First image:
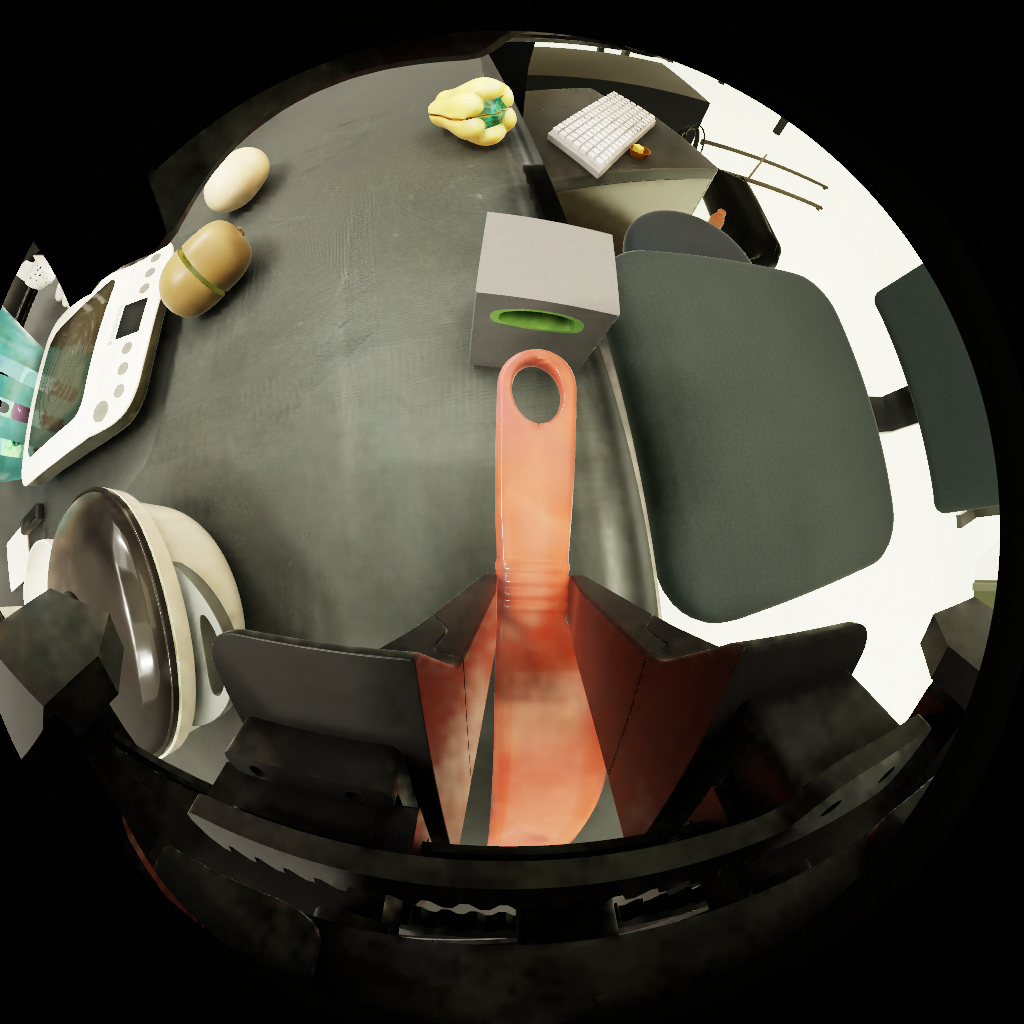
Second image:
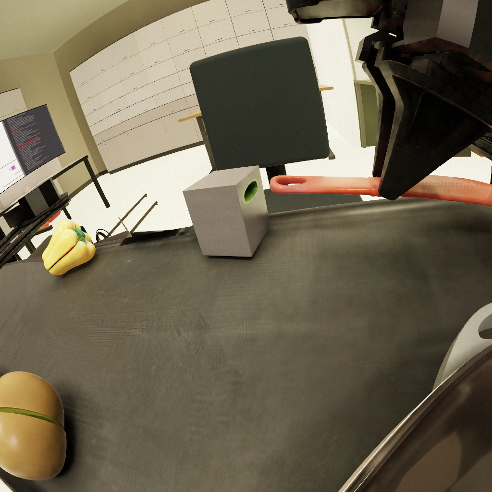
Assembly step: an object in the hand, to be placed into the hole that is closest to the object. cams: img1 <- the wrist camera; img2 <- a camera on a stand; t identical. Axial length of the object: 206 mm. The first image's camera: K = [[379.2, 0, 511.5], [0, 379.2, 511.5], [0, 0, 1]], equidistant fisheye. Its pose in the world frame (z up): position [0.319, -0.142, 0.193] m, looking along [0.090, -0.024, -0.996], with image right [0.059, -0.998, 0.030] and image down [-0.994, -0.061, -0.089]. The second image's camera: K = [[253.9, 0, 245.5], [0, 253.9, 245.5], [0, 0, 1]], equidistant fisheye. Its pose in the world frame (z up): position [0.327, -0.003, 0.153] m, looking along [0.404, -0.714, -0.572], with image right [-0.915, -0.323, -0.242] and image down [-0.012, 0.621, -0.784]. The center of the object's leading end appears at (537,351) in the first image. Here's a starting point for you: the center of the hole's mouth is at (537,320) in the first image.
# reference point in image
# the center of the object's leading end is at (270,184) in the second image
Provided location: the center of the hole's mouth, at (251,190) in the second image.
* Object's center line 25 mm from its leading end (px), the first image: (538,428)
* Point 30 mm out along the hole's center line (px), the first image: (534,400)
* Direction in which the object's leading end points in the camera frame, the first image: [0.00, -1.00, 0.01]
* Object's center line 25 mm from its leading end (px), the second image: (308,183)
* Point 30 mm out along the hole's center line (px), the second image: (294,188)
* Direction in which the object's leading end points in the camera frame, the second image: [-0.95, -0.03, 0.31]
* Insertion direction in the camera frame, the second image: [-0.91, -0.01, 0.40]
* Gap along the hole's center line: 14.6 mm
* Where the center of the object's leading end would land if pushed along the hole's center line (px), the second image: (249,185)
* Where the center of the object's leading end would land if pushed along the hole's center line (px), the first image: (538,314)
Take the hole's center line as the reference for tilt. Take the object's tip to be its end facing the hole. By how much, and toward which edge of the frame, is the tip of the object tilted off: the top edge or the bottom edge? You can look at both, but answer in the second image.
2.6° toward the top edge
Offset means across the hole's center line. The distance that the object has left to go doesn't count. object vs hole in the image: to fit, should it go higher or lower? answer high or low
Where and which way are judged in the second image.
low
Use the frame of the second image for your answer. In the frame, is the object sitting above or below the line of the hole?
Above
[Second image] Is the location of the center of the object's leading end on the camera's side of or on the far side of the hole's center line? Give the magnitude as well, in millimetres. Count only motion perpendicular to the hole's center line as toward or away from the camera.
1.6 mm to the camera's side
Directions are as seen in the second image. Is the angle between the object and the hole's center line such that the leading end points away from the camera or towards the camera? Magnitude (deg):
5.1 degrees towards
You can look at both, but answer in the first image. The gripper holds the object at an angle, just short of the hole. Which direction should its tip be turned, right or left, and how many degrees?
Right, 3.3 degrees
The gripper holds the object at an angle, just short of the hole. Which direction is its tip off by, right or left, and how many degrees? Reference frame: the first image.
Left, 3.3 degrees
